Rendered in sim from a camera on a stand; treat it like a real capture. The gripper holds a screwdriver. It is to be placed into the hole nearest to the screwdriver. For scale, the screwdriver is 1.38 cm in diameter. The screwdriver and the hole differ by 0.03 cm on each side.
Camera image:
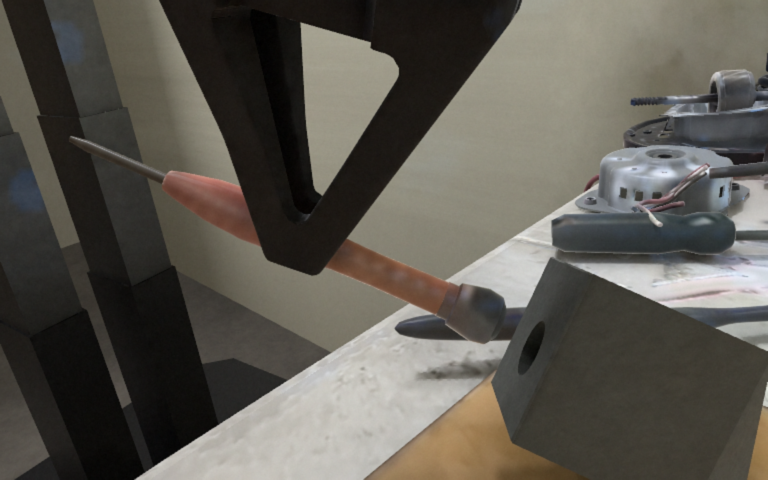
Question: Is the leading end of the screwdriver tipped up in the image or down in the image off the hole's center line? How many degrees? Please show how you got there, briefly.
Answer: Leading end at (499, 323)
50 mm back along its center line: (316, 244)
If it were straight, that would be at (317, 241)
The difference has a component of 3.8 px down in the image
At about 3.96 px/mm, that's 3.8 / 3.96 = 1.0 mm
Its back end leans asin(1.0 / 50) = 1° that way, so its leading end points up in the image
Answer: Up, 1°
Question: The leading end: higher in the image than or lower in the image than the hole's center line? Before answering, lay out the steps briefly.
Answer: Leading end at (499, 323), hole at (531, 347)
Gap along the axis ≈ 9.3 mm
Pushed straight in, it lands at (534, 339)
Its miss has a component of 9.5 px up in the image
Scale that way ≈ 4.05 px/mm
Offset = 9.5 / 4.05 = 2.3 mm
Answer: Higher
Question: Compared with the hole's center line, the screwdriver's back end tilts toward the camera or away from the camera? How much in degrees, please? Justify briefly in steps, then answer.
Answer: Leading end at (499, 323)
50 mm back along its center line: (316, 244)
If it were straight, that would be at (317, 241)
The difference has a component of 0.1 px toward the camera
At about 0.62 px/mm, that's 0.1 / 0.62 = 0.2 mm
Its back end leans asin(0.2 / 50) = 0° that way
Answer: 0°
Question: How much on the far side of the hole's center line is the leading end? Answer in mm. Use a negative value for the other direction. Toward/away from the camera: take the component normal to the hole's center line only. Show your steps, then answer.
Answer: Leading end at (499, 323), hole at (531, 347)
Gap along the axis ≈ 9.3 mm
Pushed straight in, it lands at (534, 339)
Its miss has a component of 0.4 px away from the camera
Scale that way ≈ 1.06 px/mm
Offset = 0.4 / 1.06 = 0.4 mm
Answer: 0.4
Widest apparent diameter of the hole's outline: 59 px
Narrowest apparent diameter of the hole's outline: 15 px
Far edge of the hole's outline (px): (524, 344)
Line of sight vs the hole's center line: 76°
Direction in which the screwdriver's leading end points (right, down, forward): [0.92, 0.39, -0.05]
